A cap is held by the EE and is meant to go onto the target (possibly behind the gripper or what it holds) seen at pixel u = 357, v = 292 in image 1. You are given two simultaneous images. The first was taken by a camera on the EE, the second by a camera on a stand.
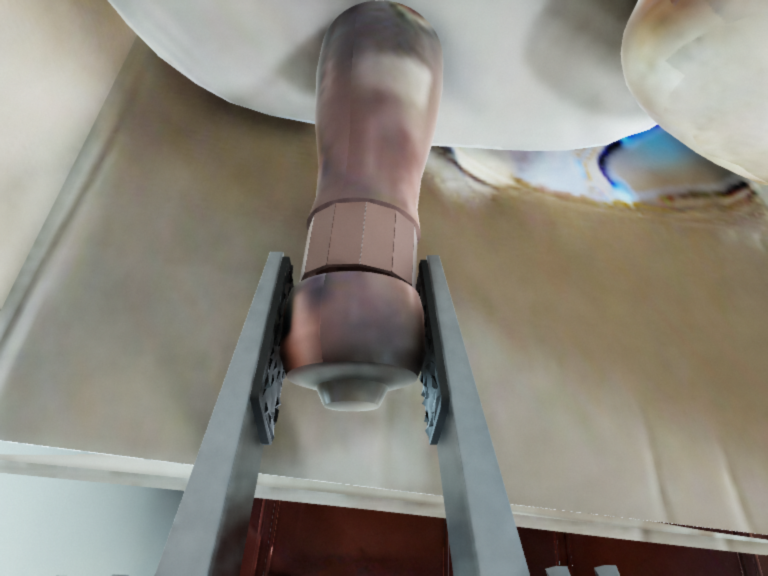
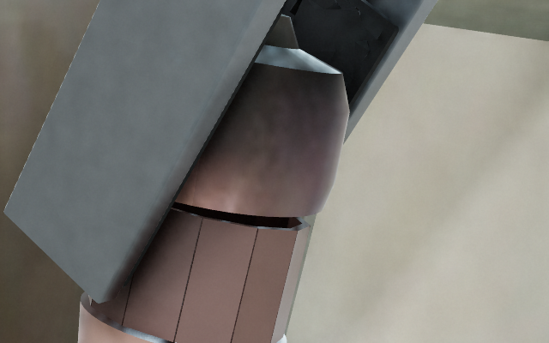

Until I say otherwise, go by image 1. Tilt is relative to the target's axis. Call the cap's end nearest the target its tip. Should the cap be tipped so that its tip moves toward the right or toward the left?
Its tip should move toward the right.
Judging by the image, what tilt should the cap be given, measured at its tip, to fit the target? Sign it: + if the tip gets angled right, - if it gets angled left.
4°
